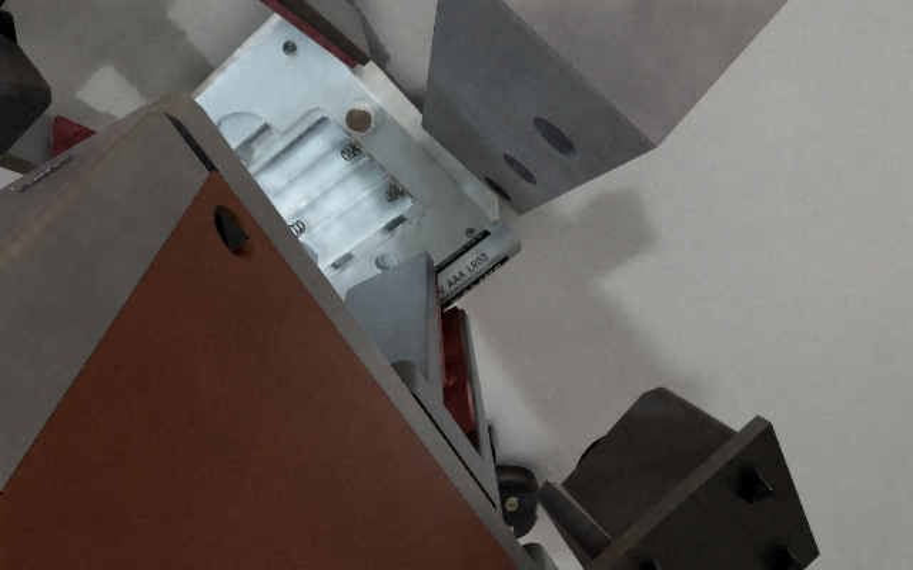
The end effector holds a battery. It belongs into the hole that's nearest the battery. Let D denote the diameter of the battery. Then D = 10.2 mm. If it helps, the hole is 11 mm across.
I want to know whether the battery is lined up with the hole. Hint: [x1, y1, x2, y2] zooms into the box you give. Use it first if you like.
[350, 130, 610, 390]
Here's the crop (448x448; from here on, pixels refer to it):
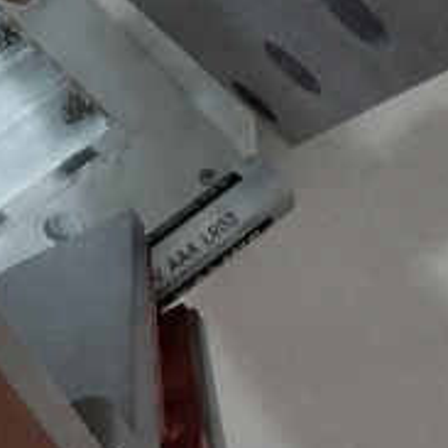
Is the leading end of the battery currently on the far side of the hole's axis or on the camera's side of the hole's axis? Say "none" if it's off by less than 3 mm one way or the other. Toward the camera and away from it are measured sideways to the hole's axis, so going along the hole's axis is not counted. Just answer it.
far side
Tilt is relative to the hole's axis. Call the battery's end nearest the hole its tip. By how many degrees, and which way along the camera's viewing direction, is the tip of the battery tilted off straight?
9° away from the camera
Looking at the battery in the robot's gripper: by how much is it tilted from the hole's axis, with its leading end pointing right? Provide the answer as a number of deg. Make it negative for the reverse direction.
11
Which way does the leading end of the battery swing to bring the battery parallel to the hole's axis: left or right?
left
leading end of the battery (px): (275, 179)
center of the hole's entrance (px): (292, 68)
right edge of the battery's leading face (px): (297, 206)
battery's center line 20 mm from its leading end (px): (169, 260)
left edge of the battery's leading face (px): (254, 152)
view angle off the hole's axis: 77°
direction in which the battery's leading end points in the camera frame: [0.78, -0.60, 0.19]
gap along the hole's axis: 12 mm
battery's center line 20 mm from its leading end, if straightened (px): (185, 280)
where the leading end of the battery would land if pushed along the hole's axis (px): (331, 117)
